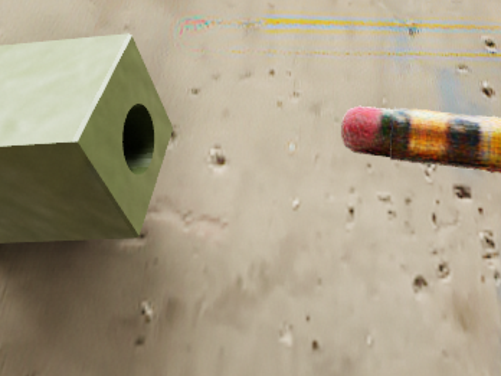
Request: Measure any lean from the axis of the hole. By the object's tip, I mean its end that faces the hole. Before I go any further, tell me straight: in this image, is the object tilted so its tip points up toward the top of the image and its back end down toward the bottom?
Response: Yes

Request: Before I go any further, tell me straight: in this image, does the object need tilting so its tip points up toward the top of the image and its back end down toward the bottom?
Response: No

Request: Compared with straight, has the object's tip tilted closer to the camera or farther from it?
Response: Farther from the camera.

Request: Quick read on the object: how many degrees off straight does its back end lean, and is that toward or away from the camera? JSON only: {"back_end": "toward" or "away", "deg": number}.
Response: {"back_end": "toward", "deg": 7}

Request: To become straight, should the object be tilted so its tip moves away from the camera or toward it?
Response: It should be tilted so its tip moves toward the camera.
